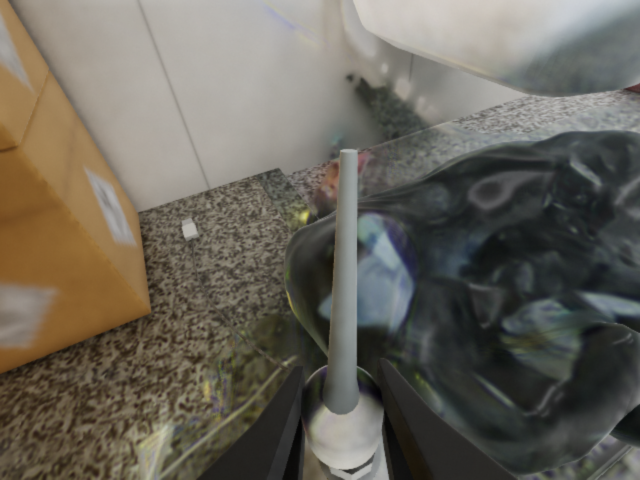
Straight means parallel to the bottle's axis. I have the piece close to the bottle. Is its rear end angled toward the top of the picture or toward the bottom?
Top
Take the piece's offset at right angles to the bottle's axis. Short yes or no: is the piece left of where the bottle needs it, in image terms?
Yes
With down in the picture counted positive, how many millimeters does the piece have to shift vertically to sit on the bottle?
2.5 mm
